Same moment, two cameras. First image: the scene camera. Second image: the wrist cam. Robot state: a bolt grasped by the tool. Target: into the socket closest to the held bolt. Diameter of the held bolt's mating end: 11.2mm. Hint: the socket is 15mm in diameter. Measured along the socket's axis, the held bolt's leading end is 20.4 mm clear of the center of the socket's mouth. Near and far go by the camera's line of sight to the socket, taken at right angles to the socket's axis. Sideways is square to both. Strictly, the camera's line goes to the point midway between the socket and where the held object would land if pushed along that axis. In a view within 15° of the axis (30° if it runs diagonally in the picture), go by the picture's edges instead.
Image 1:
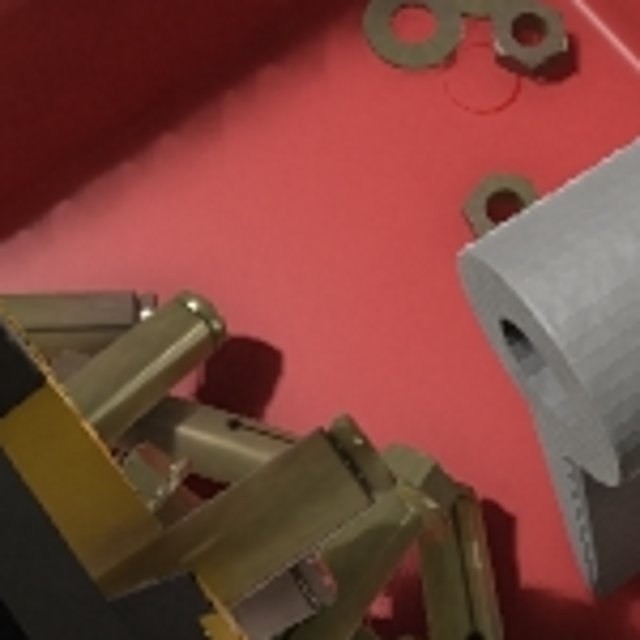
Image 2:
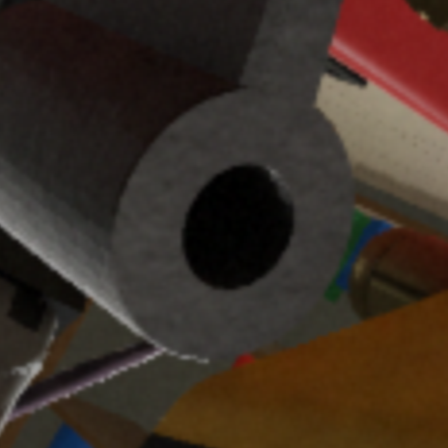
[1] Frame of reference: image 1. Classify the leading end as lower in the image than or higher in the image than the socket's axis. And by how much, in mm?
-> Higher, 3.2 mm
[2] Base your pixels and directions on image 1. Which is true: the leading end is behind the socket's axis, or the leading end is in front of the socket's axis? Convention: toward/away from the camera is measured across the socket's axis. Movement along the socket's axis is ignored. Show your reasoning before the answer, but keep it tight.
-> Image 1: leading end at (373, 447), socket at (536, 371)
Image 2: leading end at (386, 275), socket at (239, 227)
Let g be the gap along the axis, d the offset away from image 1's camera, and s the offset downward in image 1
s ≈ -3.2 mm
In image 1 it looks 20.8 mm out along the axis: 0.98 g + 0.2 d = 20.8
In image 2 it looks -3.1 mm across the axis (down is positive): -0.97 d - 0.22 s = -3.1
Solving: g = 20.4 mm, d = 3.9 mm
Answer: Behind
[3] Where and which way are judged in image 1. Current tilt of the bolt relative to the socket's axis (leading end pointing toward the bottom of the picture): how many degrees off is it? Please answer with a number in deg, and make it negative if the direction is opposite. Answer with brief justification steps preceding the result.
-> Leading end at (373, 447)
20 mm back along its center line: (225, 550)
If it were straight, that would be at (223, 546)
The difference has a component of 4.2 px toward the bottom of the picture
At about 8.86 px/mm, that's 4.2 / 8.86 = 0.5 mm
Its rear end leans asin(0.5 / 20) = 1° that way, so its leading end points toward the top of the picture
Answer: -1
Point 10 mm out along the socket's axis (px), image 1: (466, 418)
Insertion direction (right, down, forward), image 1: [0.80, -0.55, 0.23]
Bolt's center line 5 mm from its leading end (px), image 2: (416, 289)
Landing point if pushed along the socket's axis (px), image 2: (276, 217)
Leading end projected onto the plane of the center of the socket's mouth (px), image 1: (516, 353)
